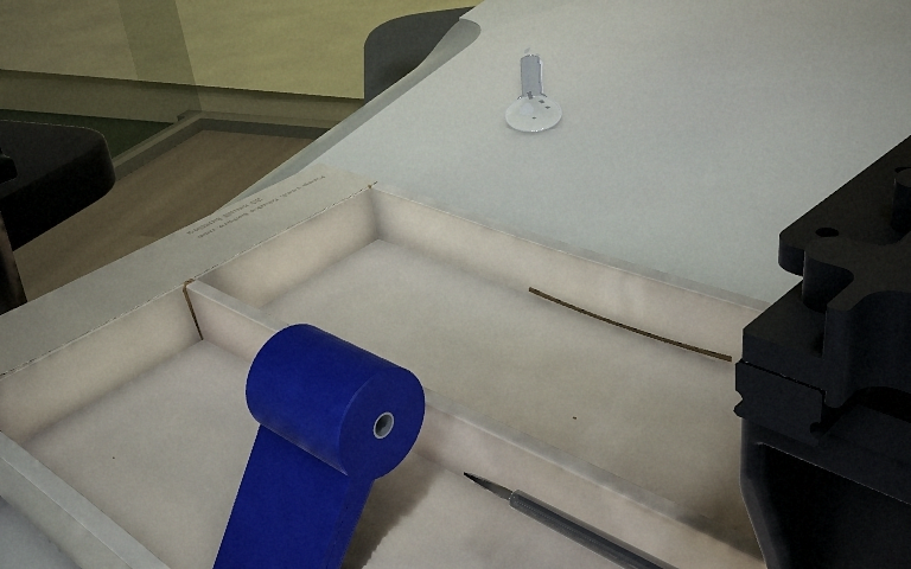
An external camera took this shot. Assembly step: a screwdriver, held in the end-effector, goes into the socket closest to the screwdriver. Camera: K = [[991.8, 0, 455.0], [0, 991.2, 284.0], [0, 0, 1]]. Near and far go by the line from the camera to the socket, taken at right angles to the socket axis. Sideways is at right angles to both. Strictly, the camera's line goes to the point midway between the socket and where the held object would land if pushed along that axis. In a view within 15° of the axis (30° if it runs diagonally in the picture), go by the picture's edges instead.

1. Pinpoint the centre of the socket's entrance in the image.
(383, 425)
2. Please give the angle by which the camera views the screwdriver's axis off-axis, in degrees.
52°
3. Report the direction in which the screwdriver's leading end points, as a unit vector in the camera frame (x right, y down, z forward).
[-0.70, -0.24, 0.68]
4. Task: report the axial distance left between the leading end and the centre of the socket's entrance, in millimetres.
20 mm
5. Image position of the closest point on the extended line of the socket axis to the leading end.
(446, 458)
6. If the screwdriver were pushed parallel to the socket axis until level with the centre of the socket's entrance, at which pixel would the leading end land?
(405, 440)
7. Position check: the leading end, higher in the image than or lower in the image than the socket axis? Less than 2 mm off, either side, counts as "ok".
ok
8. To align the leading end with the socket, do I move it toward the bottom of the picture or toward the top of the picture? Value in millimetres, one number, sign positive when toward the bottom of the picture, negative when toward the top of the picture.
-1
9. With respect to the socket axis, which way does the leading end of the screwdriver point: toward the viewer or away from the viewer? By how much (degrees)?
away, 4°
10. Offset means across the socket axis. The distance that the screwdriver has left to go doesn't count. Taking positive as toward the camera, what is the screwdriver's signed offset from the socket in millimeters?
-10 mm
